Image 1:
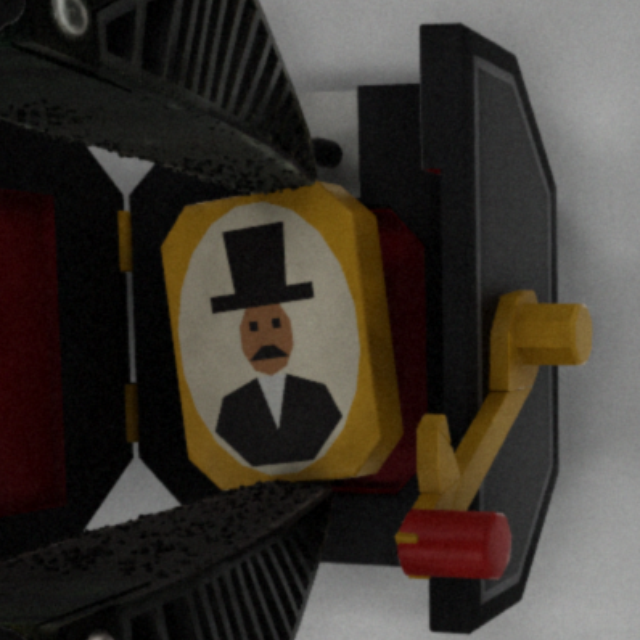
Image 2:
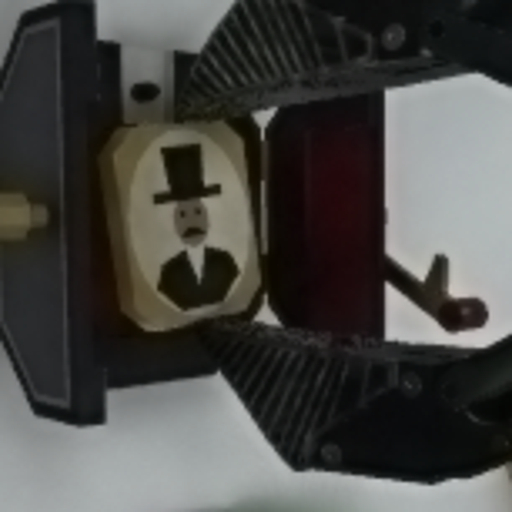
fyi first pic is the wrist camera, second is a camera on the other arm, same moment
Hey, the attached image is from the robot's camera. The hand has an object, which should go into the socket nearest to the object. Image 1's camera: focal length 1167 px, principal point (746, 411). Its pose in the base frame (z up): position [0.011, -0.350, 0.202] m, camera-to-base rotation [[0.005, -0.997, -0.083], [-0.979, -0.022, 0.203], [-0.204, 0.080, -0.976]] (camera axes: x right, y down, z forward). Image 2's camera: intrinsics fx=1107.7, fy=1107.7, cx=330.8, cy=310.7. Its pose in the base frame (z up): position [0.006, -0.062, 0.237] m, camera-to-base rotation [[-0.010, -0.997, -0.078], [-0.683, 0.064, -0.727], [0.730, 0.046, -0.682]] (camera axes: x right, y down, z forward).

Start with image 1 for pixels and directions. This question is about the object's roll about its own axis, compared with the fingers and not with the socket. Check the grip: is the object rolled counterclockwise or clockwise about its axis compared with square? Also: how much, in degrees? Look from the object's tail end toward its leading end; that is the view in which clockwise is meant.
counterclockwise, 6°

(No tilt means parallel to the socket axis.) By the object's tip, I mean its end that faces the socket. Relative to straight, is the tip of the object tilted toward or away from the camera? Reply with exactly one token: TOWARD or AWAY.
TOWARD

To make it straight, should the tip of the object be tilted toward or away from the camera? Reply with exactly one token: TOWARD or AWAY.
AWAY

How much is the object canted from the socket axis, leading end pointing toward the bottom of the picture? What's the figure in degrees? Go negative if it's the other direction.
1

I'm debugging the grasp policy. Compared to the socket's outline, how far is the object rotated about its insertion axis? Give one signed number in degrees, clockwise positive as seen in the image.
-8°

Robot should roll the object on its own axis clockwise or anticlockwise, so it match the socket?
clockwise

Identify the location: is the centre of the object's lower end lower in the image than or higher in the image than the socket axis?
higher

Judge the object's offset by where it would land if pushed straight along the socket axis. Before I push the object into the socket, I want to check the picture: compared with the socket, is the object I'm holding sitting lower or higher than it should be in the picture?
higher
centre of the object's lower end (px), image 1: (294, 339)
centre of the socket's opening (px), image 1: (319, 352)
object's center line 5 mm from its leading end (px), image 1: (274, 339)
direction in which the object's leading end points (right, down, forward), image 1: [0.28, -0.06, 0.96]
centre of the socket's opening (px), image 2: (153, 233)
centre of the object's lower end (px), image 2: (175, 223)
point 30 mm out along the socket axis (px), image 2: (233, 233)
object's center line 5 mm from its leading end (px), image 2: (187, 222)
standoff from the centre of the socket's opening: 8.2 mm
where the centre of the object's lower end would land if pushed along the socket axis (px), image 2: (154, 223)
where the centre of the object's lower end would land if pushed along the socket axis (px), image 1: (321, 338)

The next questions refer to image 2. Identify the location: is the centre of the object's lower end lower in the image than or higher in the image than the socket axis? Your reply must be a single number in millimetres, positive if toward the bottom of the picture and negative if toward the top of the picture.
-2.4
